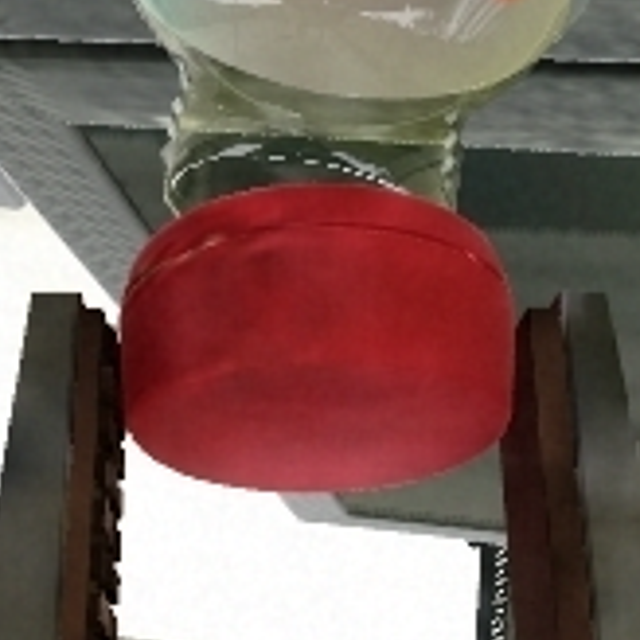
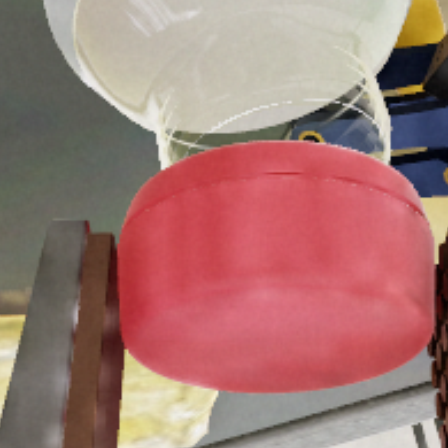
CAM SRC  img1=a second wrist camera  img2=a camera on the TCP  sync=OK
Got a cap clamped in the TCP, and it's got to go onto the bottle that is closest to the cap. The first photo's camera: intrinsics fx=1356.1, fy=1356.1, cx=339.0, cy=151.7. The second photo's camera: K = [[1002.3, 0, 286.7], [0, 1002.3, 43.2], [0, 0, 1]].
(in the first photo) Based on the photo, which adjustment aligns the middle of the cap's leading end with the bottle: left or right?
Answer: left

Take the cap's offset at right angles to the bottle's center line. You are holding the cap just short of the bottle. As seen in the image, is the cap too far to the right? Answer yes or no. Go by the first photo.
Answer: Yes

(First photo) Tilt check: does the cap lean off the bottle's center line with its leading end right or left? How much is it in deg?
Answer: left, 9°

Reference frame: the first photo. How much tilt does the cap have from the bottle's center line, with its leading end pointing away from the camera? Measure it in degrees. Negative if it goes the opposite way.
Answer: +7
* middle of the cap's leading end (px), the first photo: [315, 269]
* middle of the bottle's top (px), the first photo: [303, 218]
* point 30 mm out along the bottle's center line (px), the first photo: [255, 505]
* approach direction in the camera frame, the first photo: [0.14, -0.89, 0.43]
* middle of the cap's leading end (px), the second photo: [275, 210]
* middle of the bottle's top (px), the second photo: [282, 173]
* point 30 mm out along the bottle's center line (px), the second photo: [335, 385]
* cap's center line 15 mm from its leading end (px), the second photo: [278, 323]
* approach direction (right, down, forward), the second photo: [-0.20, -0.71, 0.68]
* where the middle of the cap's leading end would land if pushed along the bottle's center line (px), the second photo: [267, 176]
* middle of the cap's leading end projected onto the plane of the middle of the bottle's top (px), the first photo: [323, 220]

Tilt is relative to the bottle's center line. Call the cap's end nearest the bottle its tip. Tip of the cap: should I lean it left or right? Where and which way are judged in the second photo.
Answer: Left.

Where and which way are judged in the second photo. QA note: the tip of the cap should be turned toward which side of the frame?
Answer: Left
